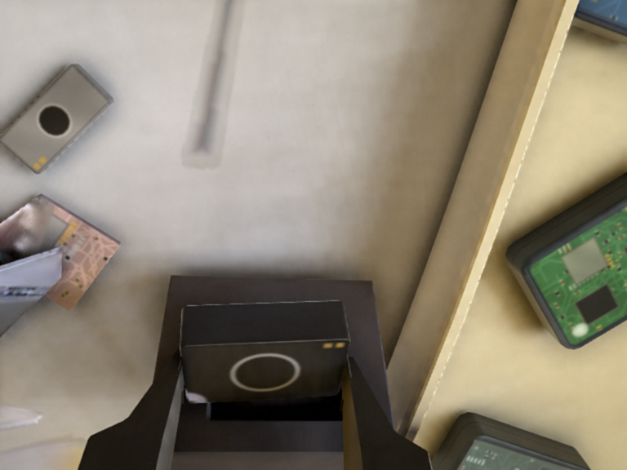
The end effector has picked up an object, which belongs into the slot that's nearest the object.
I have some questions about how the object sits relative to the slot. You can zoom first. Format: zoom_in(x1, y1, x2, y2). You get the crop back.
zoom_in(100, 150, 420, 470)
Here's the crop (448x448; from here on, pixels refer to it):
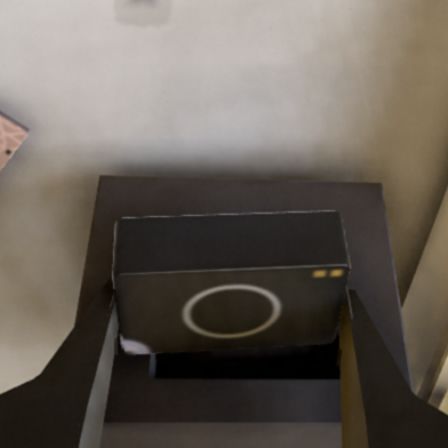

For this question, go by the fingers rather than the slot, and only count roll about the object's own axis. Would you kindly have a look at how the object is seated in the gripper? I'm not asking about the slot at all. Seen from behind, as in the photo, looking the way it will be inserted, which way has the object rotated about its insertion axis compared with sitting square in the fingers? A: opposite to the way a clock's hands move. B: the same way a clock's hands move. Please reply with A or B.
A

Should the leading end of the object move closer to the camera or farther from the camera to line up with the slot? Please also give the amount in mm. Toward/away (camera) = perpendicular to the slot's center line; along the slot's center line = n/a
Closer, 0.3 mm

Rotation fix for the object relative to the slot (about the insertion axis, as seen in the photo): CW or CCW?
CW

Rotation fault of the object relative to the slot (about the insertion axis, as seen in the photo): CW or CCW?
CCW

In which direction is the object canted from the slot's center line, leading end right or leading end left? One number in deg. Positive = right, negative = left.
0

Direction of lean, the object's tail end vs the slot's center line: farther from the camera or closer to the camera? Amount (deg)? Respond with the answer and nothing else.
Closer, 1 degree
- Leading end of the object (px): [228, 322]
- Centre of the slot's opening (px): [254, 349]
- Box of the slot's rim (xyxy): [148, 320, 358, 379]
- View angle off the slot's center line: 31 degrees
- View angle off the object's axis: 31 degrees
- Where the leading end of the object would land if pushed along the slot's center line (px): [227, 346]
